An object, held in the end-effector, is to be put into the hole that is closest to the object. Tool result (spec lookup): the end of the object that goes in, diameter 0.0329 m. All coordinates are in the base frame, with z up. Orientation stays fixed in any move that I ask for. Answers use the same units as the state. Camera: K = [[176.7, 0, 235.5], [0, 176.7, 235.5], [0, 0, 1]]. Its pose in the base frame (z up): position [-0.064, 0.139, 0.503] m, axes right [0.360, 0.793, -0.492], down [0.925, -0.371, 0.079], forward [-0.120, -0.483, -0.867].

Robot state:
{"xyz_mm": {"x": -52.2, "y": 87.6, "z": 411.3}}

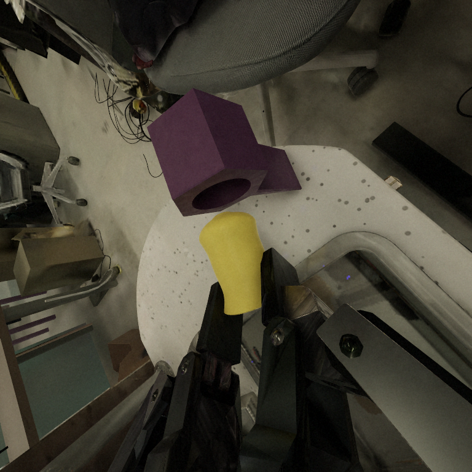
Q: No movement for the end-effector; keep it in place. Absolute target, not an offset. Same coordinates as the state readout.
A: {"x": -52.2, "y": 87.6, "z": 411.3}
